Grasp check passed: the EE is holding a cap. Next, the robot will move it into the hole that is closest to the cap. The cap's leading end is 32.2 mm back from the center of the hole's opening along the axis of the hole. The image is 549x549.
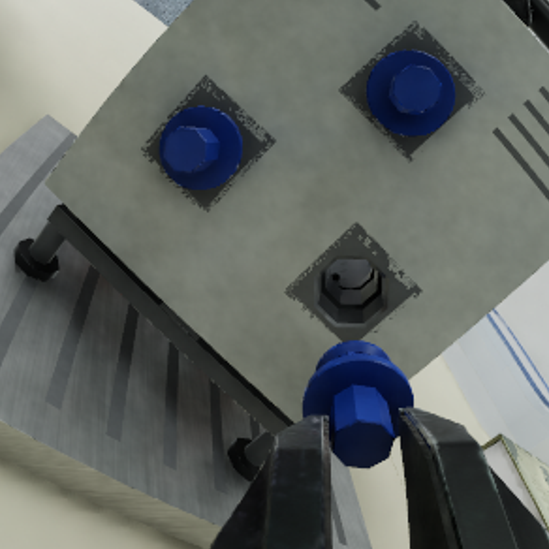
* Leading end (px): (353, 372)
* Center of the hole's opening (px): (350, 292)
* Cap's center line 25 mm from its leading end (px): (361, 436)
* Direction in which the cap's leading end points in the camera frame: [0.01, -0.43, 0.90]
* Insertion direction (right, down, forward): [0.08, -0.36, 0.93]
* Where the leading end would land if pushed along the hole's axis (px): (354, 324)
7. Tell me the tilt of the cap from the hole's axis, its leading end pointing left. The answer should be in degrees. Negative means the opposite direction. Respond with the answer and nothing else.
4
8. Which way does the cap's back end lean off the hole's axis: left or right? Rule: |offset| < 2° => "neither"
Right
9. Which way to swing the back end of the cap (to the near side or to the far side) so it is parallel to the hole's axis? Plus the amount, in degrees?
Near side, 4°
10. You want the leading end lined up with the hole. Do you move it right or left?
Left
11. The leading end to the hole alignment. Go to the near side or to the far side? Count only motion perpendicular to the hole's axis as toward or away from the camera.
Near side
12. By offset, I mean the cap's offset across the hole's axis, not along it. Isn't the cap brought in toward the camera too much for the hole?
No
